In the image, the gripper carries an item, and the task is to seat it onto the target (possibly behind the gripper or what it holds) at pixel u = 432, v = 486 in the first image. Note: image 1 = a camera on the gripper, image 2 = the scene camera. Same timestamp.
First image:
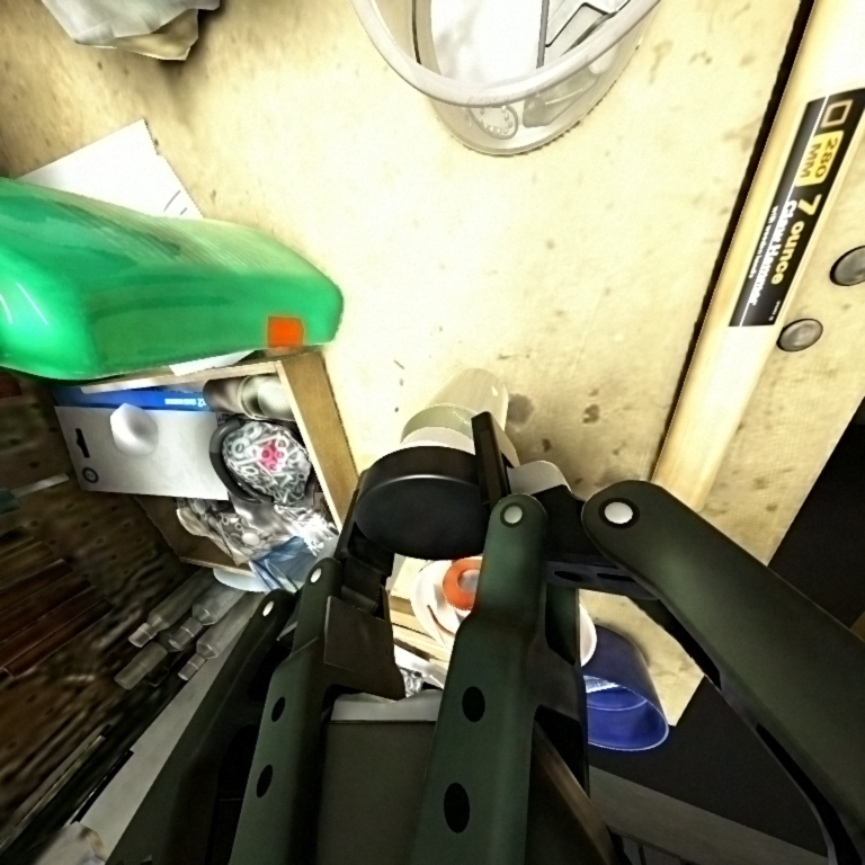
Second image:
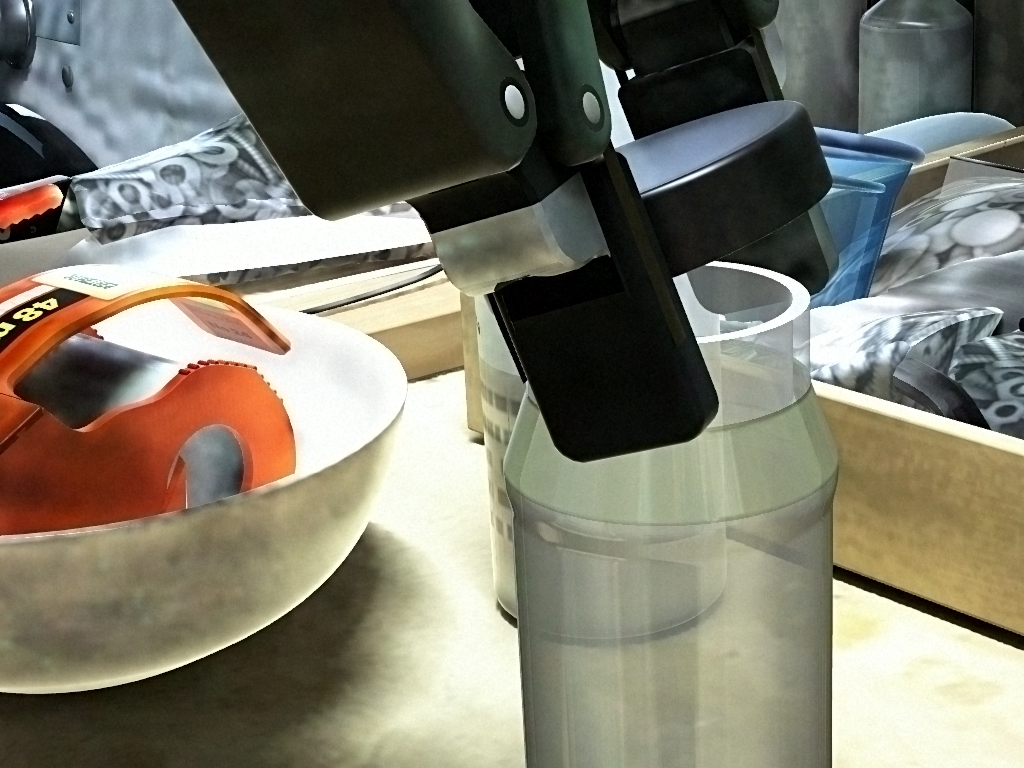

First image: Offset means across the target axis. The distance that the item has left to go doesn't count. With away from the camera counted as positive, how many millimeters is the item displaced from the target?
-4.2 mm
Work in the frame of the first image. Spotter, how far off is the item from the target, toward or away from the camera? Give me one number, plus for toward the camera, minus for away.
+4.2 mm
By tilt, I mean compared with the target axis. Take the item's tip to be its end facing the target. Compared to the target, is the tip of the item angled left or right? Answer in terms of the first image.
Left.
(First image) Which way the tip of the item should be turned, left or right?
It should be turned to the right.
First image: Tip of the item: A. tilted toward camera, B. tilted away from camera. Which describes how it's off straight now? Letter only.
A
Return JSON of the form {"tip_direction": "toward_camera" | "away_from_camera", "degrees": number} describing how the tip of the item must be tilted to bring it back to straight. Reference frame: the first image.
{"tip_direction": "away_from_camera", "degrees": 10}
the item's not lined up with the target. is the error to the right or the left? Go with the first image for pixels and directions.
to the right
